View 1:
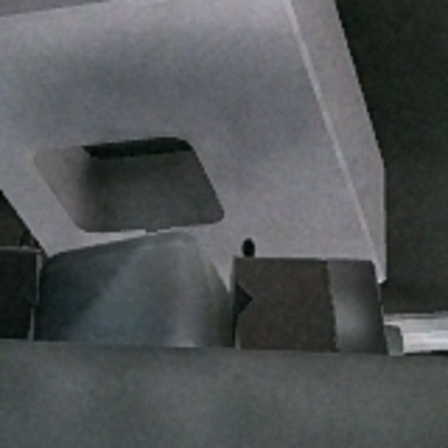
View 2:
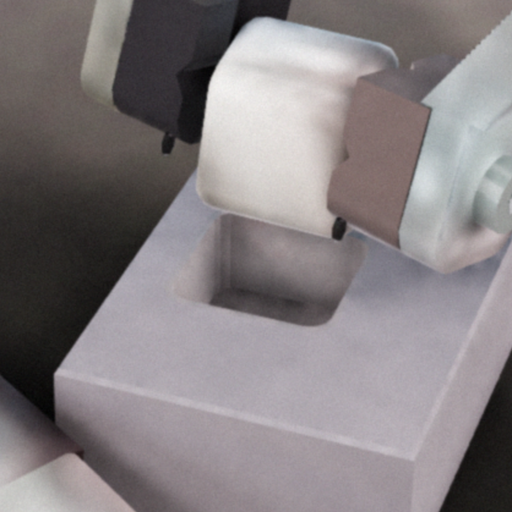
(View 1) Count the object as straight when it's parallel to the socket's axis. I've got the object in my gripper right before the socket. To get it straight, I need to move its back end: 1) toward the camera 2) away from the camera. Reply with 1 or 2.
2
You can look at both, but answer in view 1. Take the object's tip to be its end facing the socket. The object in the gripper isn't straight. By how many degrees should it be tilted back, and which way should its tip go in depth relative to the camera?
6°, tip toward the camera
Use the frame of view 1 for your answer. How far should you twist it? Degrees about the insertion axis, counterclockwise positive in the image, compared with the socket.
-4
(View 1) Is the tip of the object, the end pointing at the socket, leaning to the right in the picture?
No
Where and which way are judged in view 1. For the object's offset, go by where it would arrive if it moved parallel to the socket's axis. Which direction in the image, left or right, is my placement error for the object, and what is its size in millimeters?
Right, 2 mm
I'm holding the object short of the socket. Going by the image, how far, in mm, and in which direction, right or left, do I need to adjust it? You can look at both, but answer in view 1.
2 mm, left
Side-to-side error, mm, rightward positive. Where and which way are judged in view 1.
2 mm
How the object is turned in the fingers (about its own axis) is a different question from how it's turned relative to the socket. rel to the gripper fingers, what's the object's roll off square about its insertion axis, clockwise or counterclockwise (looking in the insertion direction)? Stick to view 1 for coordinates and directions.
counterclockwise
